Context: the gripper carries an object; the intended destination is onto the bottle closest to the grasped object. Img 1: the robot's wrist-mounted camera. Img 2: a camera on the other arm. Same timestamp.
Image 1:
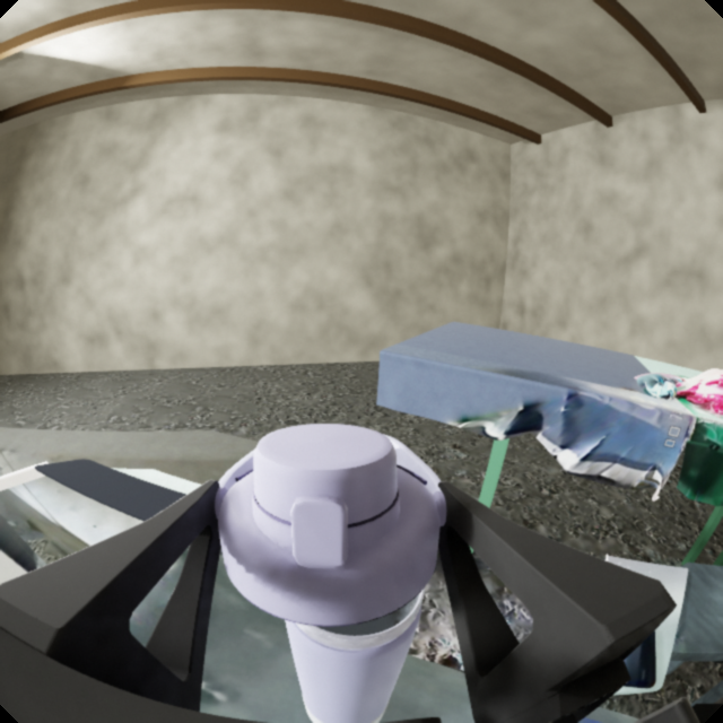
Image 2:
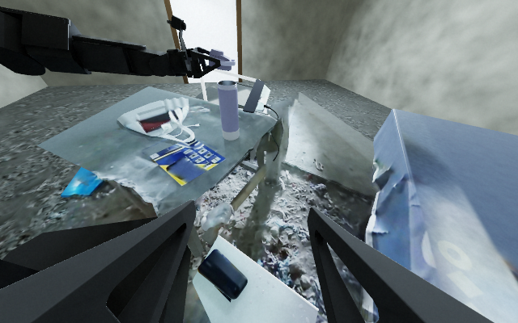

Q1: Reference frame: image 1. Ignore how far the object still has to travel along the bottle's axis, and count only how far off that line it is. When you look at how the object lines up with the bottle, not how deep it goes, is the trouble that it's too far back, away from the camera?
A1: No

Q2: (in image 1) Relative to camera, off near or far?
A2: Near

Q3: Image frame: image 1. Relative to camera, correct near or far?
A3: Far

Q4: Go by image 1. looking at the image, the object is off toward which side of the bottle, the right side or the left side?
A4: the left side

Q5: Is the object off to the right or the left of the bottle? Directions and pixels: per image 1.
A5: It's off to the left.

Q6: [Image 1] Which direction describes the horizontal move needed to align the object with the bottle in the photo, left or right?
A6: Right

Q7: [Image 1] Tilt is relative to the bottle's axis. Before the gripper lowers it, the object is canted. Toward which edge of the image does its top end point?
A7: Left

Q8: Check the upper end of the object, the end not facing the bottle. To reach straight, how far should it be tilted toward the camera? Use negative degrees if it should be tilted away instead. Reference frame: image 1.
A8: 10°

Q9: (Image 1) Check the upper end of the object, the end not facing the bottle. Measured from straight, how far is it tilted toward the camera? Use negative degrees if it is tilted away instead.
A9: -10°

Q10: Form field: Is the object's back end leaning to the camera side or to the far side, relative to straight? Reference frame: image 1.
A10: The back end leans 10° to the far side.
